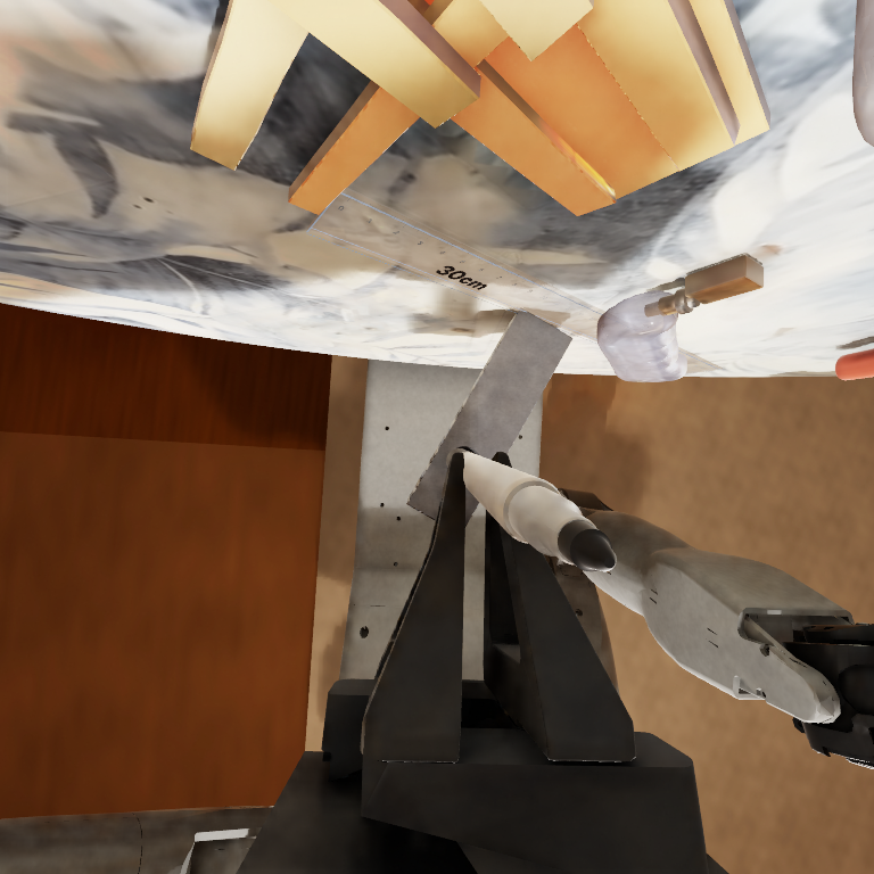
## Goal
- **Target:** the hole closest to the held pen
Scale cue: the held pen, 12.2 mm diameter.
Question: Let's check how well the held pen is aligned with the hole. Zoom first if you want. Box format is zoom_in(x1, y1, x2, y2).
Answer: zoom_in(400, 400, 520, 520)
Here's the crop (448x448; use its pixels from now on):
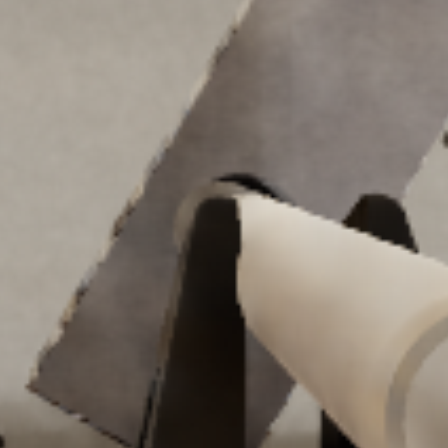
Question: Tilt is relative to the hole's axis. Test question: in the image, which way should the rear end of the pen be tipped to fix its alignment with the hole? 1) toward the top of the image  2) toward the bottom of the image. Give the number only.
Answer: 1
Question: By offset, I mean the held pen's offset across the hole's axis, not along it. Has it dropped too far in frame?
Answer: No
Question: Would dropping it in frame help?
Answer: Yes
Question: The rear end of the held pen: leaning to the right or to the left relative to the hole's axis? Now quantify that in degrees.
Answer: right, 1°
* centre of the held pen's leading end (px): [218, 228]
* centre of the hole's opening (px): [240, 239]
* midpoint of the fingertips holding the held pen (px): [288, 212]
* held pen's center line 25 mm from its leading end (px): [244, 245]
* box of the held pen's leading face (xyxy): [172, 182, 264, 274]
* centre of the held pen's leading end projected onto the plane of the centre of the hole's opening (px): [211, 225]
